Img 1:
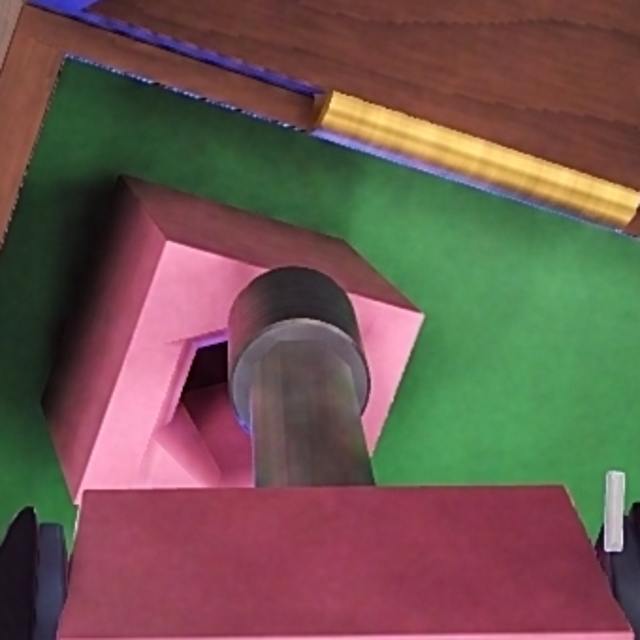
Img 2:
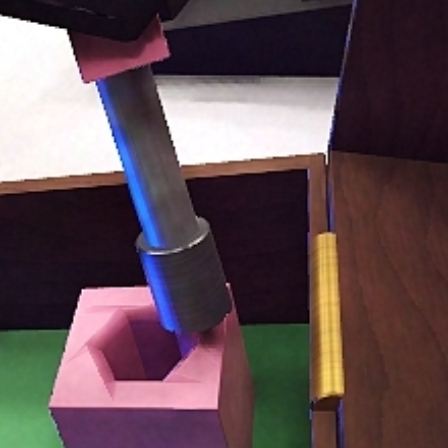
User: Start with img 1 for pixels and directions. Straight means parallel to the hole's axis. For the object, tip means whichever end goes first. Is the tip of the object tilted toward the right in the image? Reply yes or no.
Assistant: yes
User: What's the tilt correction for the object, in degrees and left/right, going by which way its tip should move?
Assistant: 12° left
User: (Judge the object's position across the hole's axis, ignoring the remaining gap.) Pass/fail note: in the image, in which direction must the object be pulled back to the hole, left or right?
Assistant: Left
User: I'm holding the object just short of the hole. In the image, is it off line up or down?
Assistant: up
